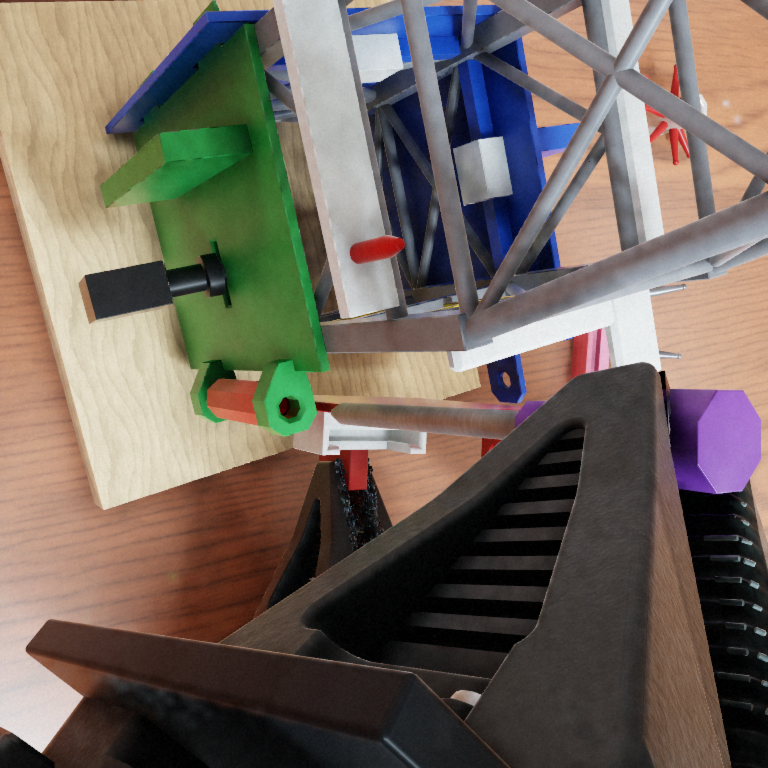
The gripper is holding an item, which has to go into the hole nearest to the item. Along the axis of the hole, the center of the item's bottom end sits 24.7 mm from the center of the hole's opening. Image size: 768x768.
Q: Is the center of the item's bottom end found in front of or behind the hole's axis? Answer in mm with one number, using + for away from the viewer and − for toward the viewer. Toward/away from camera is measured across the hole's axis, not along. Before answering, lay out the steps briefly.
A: Leading end at [333, 412], hole at [291, 407]
Gap along the axis ≈ 24.7 mm
Pushed straight in, it lands at [296, 408]
Its miss has a component of 4.8 px away from the viewer
Scale that way ≈ 3.04 px/mm
Offset = 4.8 / 3.04 = 1.6 mm
So: 1.6
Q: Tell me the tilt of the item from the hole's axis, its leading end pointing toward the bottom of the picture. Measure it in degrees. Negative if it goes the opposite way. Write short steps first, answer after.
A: Leading end at [333, 412]
50 mm back along its center line: [440, 420]
If it were straight, that would be at [438, 425]
The difference has a component of 5.4 px toward the top of the picture
At about 4.52 px/mm, that's 5.4 / 4.52 = 1.2 mm
Its back end leans asin(1.2 / 50) = 1° that way, so its leading end points toward the bottom of the picture
So: 1
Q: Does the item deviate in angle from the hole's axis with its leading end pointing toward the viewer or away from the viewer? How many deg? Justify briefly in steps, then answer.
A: Leading end at [333, 412]
50 mm back along its center line: [440, 420]
If it were straight, that would be at [438, 425]
The difference has a component of 2.3 px away from the viewer
At about 3.7 px/mm, that's 2.3 / 3.7 = 0.6 mm
Its back end leans asin(0.6 / 50) = 1° that way, so its leading end points toward the viewer
So: 1° toward
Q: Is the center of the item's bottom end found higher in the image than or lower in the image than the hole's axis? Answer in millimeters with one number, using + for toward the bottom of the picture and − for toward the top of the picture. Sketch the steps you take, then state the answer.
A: Leading end at [333, 412], hole at [291, 407]
Gap along the axis ≈ 24.7 mm
Pushed straight in, it lands at [296, 408]
Its miss has a component of 0.1 px toward the bottom of the picture
Scale that way ≈ 3.33 px/mm
Offset = 0.1 / 3.33 = 0.0 mm
So: 0.0
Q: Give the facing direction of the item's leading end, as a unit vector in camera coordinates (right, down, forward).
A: [-0.53, 0.00, 0.85]
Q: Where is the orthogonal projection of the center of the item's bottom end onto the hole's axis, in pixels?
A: [328, 411]
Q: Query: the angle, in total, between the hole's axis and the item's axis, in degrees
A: 2
